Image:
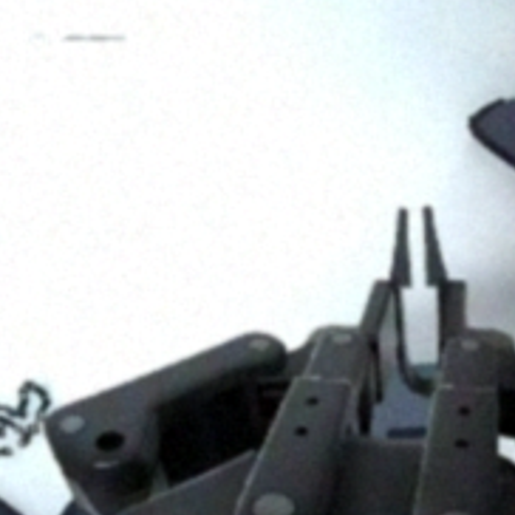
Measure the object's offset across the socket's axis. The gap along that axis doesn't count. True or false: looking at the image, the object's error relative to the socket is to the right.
True

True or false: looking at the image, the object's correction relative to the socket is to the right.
False

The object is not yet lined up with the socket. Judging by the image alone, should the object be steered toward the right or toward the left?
Toward the left

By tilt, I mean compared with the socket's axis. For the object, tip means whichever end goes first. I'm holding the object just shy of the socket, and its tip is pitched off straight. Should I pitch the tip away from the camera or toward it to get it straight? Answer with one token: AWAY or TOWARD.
TOWARD

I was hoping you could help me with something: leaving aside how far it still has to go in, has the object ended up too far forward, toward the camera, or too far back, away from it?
forward

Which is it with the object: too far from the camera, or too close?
Too close to the camera, 3.3 mm.

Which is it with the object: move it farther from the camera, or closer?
Move it farther from the camera, 3.3 mm.

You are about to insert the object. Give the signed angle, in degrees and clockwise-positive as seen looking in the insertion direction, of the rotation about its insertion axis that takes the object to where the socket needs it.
-11°

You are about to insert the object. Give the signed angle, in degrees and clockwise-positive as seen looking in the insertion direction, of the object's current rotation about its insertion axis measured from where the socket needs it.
+11°
